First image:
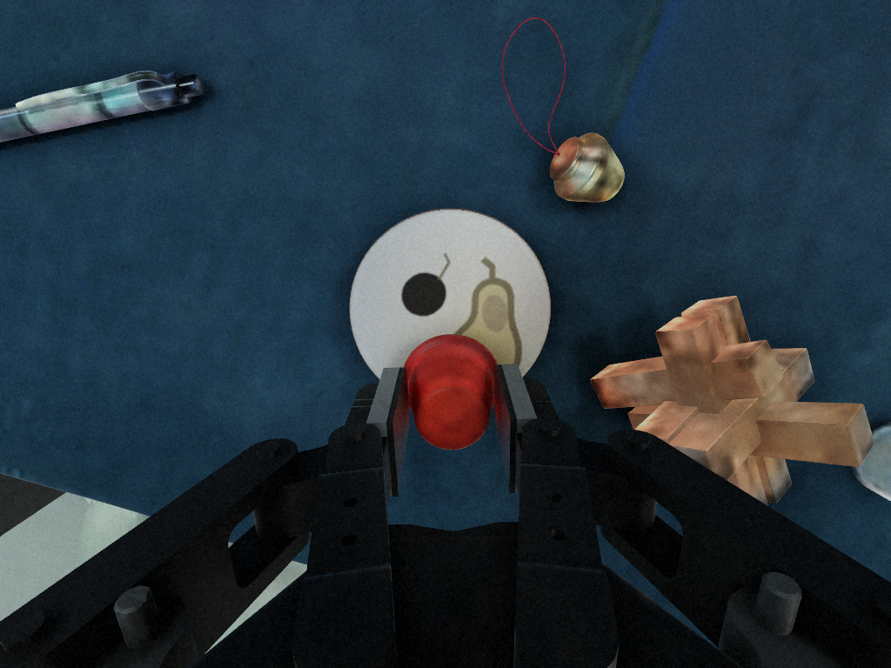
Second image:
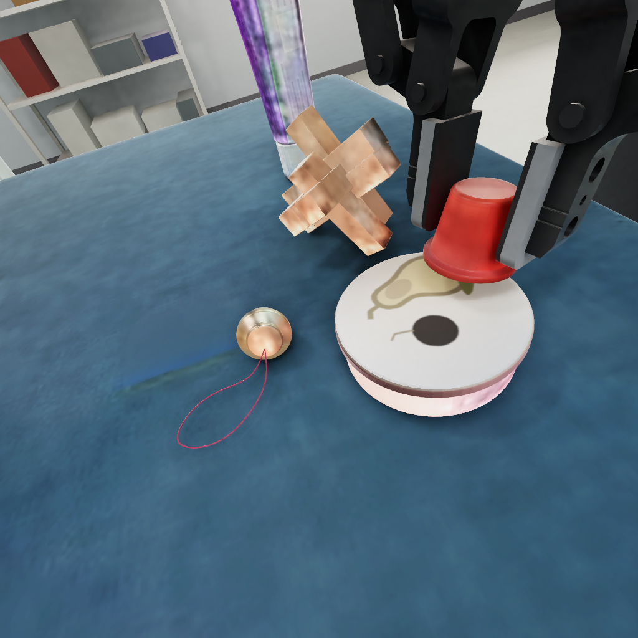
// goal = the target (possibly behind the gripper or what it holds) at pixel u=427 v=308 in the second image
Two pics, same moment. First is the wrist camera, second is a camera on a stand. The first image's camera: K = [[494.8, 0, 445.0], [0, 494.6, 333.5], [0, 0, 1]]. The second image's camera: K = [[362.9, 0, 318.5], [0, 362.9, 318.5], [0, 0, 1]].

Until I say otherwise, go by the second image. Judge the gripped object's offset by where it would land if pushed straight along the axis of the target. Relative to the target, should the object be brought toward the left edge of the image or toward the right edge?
It should be brought toward the left edge.
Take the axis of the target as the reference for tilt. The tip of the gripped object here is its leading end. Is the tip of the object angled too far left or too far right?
Too far left
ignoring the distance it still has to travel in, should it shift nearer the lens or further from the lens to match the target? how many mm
nearer the lens, 17.4 mm
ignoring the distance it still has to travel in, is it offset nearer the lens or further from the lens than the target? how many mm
further from the lens, 17.4 mm
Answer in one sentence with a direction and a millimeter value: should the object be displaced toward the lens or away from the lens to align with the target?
It should be displaced 17.4 mm toward the lens.
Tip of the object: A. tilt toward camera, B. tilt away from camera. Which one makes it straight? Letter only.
B
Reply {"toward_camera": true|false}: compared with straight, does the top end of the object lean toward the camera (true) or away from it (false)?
{"toward_camera": false}
